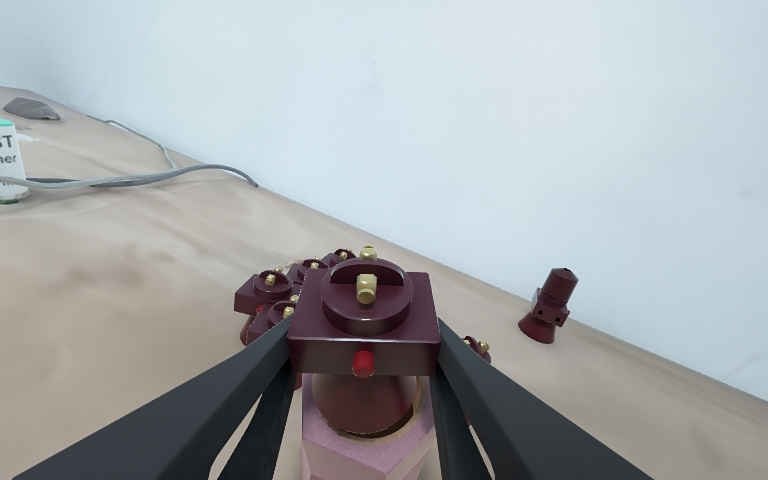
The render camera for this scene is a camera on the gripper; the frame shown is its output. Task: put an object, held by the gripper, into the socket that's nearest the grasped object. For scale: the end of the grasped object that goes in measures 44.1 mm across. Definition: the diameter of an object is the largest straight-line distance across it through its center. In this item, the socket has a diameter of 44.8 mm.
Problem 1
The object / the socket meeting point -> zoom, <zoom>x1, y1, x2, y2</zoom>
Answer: <zoom>190, 170, 500, 480</zoom>
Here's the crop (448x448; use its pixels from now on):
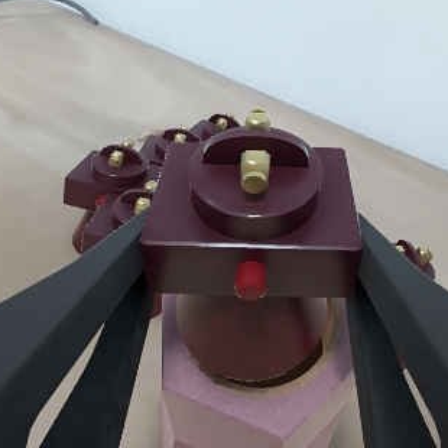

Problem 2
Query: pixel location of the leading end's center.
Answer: (252, 301)

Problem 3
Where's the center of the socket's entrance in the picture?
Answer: (261, 307)

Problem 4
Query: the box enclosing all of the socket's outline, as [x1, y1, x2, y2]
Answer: [188, 243, 333, 387]

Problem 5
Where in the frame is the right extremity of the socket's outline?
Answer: (333, 312)

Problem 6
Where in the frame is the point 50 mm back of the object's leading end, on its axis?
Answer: (255, 179)

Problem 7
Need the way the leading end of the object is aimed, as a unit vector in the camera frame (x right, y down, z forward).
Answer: [-0.05, 0.82, 0.57]

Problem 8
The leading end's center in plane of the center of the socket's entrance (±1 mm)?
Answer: No

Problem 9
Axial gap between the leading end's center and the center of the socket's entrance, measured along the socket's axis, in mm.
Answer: 7.6 mm

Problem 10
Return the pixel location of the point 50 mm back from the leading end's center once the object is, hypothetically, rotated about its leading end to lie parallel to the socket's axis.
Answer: (259, 193)

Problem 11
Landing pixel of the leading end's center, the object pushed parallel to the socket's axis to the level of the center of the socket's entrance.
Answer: (251, 313)

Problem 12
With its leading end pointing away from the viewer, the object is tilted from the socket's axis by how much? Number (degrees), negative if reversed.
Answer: -5

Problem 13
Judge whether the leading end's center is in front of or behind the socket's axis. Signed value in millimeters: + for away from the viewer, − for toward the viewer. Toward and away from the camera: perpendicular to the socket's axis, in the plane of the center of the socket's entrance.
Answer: -2.3

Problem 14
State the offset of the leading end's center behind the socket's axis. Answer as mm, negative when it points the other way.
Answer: -2.3
